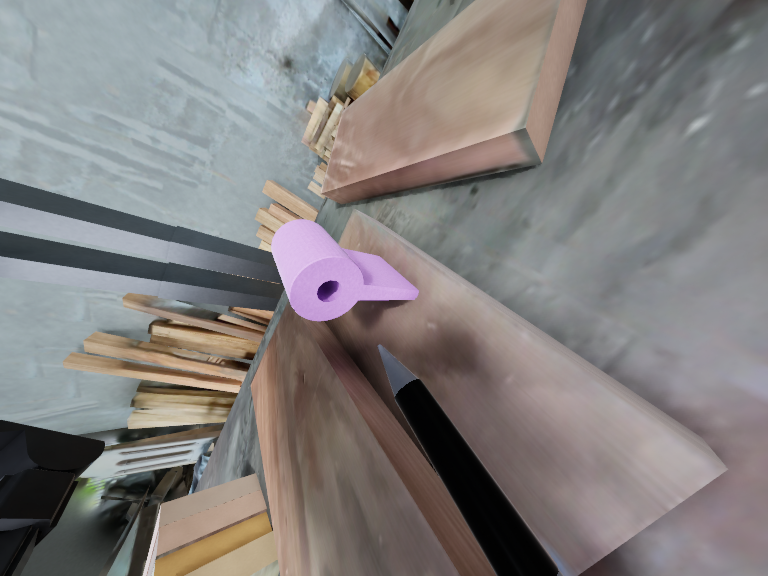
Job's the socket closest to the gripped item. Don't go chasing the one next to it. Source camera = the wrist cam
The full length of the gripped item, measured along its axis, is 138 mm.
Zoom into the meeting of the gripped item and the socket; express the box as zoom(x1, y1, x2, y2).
zoom(280, 250, 490, 460)
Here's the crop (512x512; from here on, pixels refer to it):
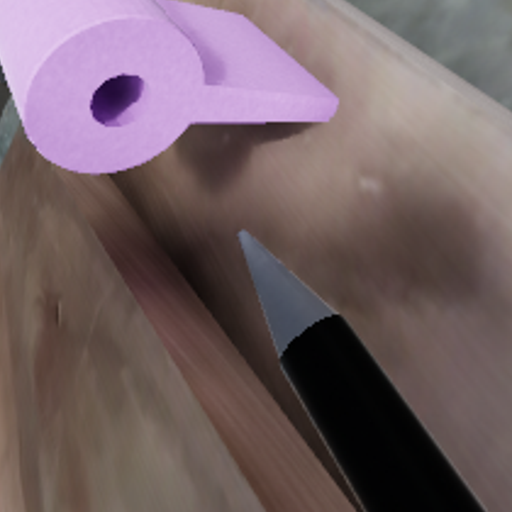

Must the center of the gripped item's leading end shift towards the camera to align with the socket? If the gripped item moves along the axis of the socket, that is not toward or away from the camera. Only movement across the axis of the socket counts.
yes

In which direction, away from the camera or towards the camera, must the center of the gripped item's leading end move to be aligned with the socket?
towards

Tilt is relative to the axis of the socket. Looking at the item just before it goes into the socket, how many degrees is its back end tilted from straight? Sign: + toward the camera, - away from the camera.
-2.7°

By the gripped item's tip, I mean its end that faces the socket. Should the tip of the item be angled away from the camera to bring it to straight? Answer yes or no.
yes

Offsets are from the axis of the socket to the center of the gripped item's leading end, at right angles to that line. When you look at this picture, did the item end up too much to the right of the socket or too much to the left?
right

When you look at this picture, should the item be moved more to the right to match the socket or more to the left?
left
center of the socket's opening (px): (121, 101)
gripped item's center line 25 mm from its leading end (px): (390, 460)
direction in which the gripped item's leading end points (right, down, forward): [-0.49, -0.56, 0.66]
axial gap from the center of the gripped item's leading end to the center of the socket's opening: 2.86 cm
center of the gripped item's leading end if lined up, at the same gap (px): (209, 242)
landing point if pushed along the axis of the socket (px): (148, 97)
